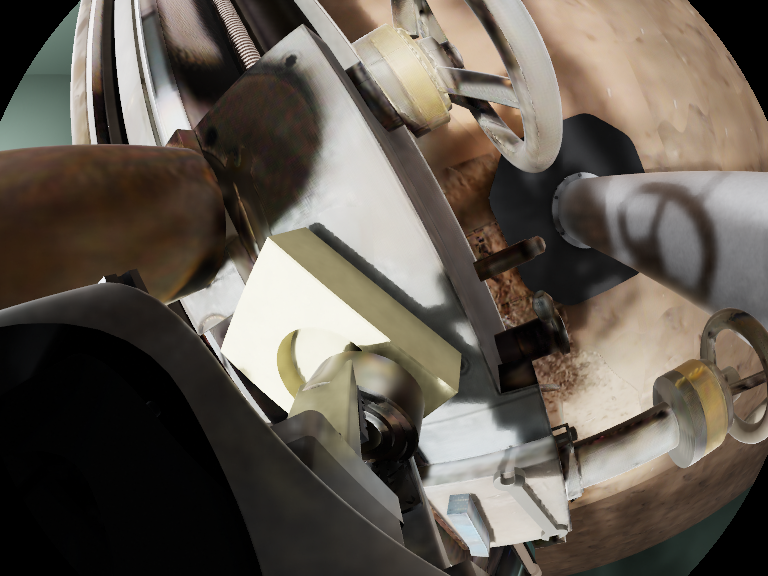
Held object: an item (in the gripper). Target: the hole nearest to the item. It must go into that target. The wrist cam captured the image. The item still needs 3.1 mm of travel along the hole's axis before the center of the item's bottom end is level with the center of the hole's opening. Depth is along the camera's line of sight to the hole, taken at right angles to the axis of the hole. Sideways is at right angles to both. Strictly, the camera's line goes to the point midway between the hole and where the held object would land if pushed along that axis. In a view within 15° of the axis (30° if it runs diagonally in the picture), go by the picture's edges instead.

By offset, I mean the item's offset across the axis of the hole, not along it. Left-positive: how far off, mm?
-19.9 mm
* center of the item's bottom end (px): [366, 398]
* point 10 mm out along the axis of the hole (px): [315, 392]
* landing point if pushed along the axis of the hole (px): [369, 394]
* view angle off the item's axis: 44.2°
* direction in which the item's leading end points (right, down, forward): [0.21, -0.33, 0.92]
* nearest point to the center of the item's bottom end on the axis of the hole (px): [322, 383]
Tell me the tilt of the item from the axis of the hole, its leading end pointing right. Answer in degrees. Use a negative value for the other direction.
-3.5
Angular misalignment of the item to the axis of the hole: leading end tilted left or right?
left
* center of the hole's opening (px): [325, 380]
